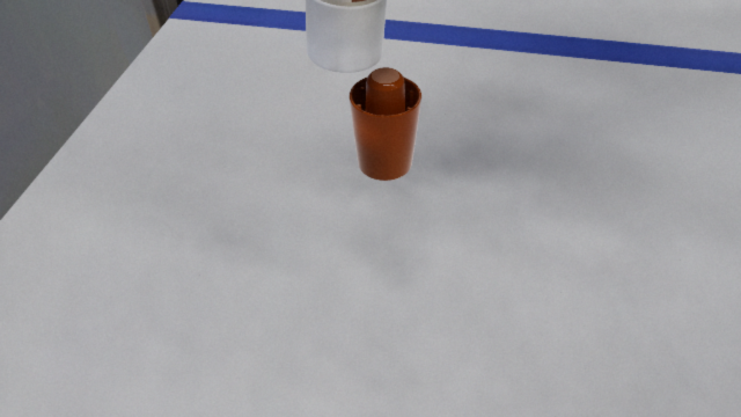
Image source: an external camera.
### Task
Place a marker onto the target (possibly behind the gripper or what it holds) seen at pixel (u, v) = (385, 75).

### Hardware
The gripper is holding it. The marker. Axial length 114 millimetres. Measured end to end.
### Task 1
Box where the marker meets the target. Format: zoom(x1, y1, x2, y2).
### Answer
zoom(250, 0, 440, 190)
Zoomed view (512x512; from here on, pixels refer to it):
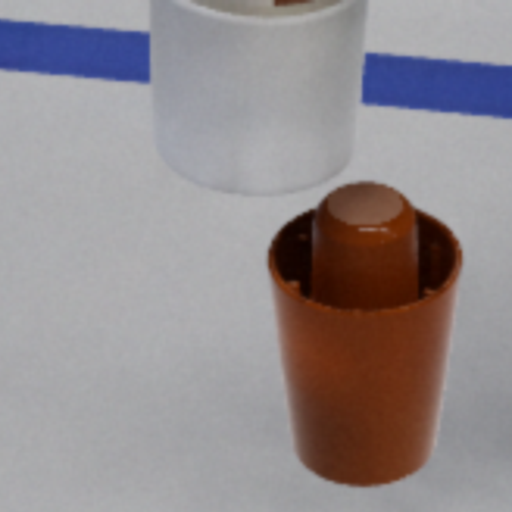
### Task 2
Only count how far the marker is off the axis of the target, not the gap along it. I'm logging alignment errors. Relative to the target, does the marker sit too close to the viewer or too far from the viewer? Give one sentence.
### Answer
It sits too far from the viewer.
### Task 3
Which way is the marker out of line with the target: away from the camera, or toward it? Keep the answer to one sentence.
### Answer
It is out of line away from the camera.
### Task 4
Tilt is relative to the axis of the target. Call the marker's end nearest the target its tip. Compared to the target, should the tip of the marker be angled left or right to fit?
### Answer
Right.
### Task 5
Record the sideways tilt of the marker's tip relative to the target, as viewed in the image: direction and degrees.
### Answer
Left, 4°
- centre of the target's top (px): (364, 203)
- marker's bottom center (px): (254, 139)
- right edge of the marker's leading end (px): (356, 143)
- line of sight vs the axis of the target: 56°
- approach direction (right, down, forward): [0.01, 0.68, 0.73]
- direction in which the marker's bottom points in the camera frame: [-0.06, 0.68, 0.73]
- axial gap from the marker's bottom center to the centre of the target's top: 6 mm
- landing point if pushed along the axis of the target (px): (257, 194)
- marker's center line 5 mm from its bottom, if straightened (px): (252, 87)
